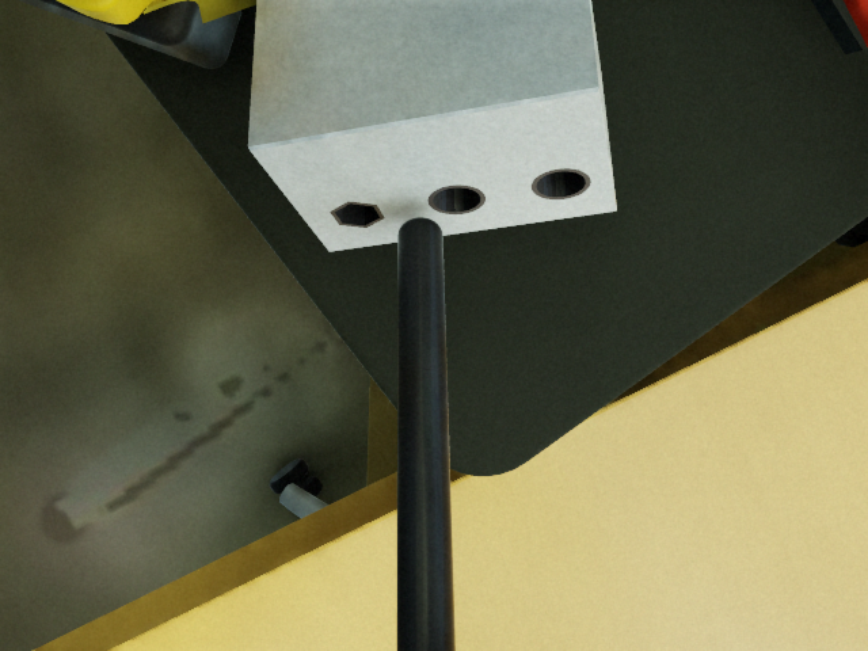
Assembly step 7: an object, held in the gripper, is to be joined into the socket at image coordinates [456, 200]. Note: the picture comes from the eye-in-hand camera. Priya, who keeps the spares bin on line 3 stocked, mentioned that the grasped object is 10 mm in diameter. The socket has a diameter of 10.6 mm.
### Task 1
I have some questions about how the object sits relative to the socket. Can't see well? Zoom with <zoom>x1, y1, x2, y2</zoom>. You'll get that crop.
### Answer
<zoom>350, 110, 600, 360</zoom>
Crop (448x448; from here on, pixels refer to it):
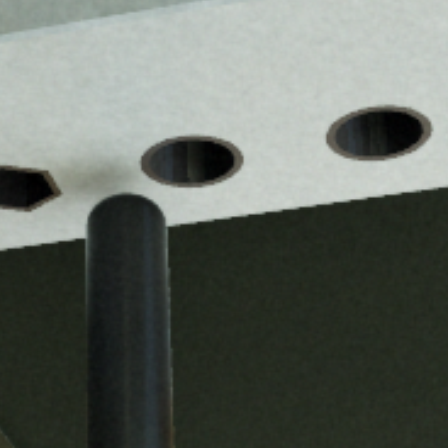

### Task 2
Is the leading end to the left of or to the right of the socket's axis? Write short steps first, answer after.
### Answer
Leading end at (126, 208), socket at (191, 162)
Gap along the axis ≈ 4.9 mm
Pushed straight in, it lands at (125, 174)
Its miss has a component of 66.7 px left
Scale that way ≈ 8.03 px/mm
Offset = 66.7 / 8.03 = 8.3 mm
Final answer: left

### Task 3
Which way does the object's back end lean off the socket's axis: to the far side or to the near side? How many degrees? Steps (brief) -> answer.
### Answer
Leading end at (126, 208)
30 mm back along its center line: (128, 413)
If it were straight, that would be at (131, 433)
The difference has a component of 16.6 px to the near side
At about 3.18 px/mm, that's 16.6 / 3.18 = 5.2 mm
Its back end leans asin(5.2 / 30) = 10° that way, so its leading end points to the far side
Final answer: 10 degrees to the near side

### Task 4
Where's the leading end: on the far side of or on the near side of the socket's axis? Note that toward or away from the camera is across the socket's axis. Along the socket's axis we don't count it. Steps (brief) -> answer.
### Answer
Leading end at (126, 208), socket at (191, 162)
Gap along the axis ≈ 4.9 mm
Pushed straight in, it lands at (125, 174)
Its miss has a component of 10.3 px to the far side
Scale that way ≈ 4.07 px/mm
Offset = 10.3 / 4.07 = 2.5 mm
Final answer: far side
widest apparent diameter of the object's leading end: 74 px
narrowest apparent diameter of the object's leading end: 46 px
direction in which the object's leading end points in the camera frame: [-0.02, -0.84, 0.54]
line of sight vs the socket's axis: 60 degrees
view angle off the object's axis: 51 degrees
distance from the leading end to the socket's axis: 8.7 mm
